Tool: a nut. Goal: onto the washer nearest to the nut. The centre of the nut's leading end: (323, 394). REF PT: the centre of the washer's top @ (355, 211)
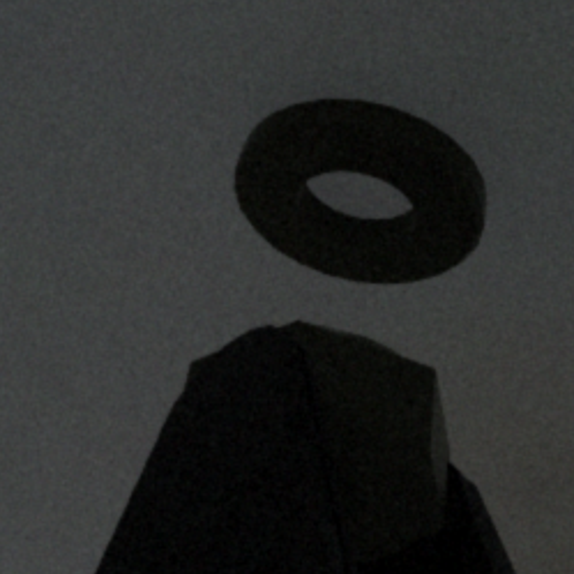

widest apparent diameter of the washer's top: 255 px
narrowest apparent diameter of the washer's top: 154 px
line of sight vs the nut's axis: 57.9°
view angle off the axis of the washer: 53.7°

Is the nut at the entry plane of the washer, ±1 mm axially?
no
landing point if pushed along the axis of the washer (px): (365, 199)

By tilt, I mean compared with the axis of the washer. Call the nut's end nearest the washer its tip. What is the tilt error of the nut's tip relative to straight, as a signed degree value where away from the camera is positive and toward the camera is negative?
+4.2°

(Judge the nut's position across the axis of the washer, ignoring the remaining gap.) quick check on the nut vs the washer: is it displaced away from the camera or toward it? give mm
toward the camera, 1.6 mm

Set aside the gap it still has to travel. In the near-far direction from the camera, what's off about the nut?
It's too near the camera.

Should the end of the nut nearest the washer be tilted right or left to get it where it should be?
right

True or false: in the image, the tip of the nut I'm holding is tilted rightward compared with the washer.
False
